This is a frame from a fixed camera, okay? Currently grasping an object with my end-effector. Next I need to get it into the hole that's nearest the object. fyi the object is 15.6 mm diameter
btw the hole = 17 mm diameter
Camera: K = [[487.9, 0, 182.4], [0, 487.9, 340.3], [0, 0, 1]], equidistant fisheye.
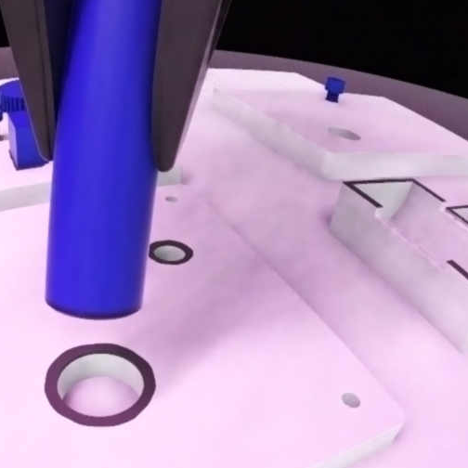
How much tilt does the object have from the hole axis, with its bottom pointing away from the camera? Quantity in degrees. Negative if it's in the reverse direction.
-20
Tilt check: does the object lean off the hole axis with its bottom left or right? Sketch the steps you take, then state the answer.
Bottom at (93, 303)
30 mm back along its center line: (112, 109)
If it were straight, that would be at (92, 118)
The difference has a component of 20.5 px right
At about 7.41 px/mm, that's 20.5 / 7.41 = 2.8 mm
Its upper end leans asin(2.8 / 30) = 5° that way, so its bottom points left
So: left
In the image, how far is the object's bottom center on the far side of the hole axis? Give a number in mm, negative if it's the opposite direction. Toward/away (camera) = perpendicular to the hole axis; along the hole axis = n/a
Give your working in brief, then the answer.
Bottom at (93, 303), hole at (100, 382)
Gap along the axis ≈ 22.7 mm
Pushed straight in, it lands at (97, 396)
Its miss has a component of 13.9 px towards the camera
Scale that way ≈ 3.91 px/mm
Offset = 13.9 / 3.91 = 3.6 mm
So: -3.6
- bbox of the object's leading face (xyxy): [44, 287, 142, 321]
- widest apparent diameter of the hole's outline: 87 px
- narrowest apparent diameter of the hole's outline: 65 px
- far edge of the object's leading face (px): (92, 288)
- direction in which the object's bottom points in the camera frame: [-0.13, 0.91, 0.39]
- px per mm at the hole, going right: 5.1
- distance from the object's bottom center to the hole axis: 3.6 mm
